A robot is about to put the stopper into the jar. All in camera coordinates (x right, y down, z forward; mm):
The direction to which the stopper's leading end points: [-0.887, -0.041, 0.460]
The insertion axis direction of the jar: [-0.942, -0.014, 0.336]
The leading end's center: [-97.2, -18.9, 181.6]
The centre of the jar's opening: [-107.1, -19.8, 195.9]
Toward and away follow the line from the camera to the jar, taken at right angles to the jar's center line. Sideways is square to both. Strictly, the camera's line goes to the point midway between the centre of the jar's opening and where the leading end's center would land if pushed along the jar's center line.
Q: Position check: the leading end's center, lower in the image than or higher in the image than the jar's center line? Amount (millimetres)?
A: 0.6 mm higher
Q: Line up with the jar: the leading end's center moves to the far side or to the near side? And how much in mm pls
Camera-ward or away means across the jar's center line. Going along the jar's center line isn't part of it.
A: 10.1 mm to the far side
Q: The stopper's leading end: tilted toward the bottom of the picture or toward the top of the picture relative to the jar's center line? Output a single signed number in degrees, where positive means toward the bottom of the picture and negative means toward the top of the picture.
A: -1
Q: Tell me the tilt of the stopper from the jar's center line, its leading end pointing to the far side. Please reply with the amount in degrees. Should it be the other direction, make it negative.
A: 8
